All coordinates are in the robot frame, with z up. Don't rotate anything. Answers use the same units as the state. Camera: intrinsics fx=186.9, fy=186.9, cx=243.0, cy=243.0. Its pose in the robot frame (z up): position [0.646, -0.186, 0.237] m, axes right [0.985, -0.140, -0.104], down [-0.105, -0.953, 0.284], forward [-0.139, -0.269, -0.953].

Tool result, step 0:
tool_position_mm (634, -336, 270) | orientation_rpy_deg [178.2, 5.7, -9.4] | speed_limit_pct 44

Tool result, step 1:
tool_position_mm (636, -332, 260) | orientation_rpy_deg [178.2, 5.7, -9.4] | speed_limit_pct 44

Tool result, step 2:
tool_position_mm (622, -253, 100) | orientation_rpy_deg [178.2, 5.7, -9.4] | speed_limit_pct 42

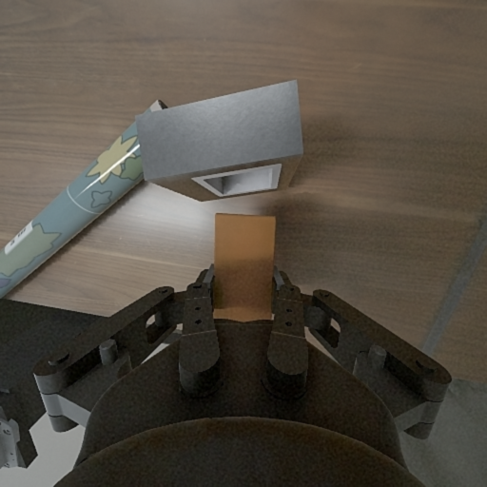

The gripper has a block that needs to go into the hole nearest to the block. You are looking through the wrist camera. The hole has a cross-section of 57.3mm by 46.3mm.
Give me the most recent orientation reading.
[178.2, 5.7, -9.4]

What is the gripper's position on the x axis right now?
622 mm
